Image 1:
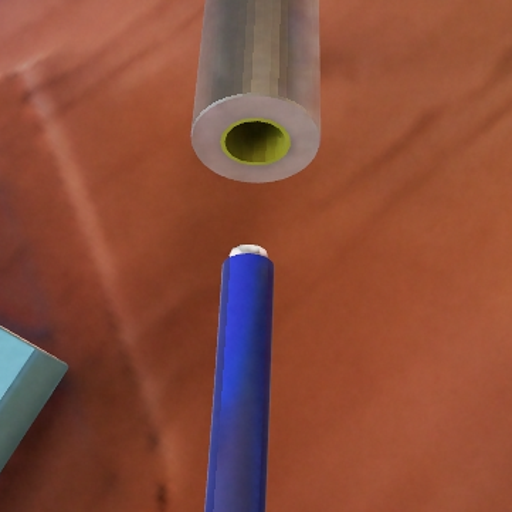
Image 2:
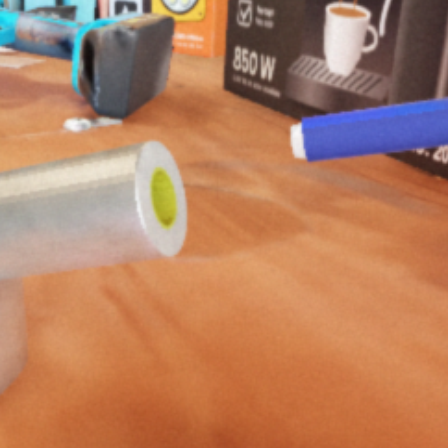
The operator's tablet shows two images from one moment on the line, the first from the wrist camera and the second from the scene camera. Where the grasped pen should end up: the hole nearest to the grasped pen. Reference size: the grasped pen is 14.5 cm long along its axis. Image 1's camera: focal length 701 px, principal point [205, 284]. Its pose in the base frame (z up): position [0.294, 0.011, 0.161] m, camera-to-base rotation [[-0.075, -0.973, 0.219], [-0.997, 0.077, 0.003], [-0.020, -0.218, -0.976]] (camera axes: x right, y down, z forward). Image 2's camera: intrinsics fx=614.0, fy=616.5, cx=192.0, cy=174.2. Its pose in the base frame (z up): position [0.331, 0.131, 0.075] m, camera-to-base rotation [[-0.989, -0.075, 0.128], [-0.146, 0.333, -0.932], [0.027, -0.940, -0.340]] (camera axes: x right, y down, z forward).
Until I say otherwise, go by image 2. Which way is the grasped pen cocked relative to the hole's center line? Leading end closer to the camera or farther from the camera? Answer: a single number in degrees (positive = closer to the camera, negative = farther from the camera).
0

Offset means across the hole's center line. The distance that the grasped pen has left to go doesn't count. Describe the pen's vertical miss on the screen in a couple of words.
Too far up

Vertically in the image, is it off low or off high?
High

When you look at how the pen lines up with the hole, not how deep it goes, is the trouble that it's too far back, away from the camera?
No

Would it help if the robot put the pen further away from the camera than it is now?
Yes

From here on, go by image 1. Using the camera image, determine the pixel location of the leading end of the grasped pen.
[249, 253]

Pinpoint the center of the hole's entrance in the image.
[255, 142]

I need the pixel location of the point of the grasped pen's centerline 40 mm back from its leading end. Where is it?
[235, 476]

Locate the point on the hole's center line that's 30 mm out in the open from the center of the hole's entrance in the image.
[249, 261]

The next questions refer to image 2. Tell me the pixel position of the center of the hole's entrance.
[164, 198]

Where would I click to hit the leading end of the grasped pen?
[293, 142]

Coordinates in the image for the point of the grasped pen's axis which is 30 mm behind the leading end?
[443, 122]

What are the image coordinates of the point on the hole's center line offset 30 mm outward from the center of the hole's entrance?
[287, 177]

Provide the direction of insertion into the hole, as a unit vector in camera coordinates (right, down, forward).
[-0.92, 0.17, 0.35]

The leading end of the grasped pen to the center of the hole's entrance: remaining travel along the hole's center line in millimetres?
33 mm

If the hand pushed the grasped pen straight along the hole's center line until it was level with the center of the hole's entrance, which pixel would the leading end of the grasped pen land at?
[154, 168]

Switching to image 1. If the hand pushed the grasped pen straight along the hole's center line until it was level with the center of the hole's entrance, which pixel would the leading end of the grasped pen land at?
[255, 117]
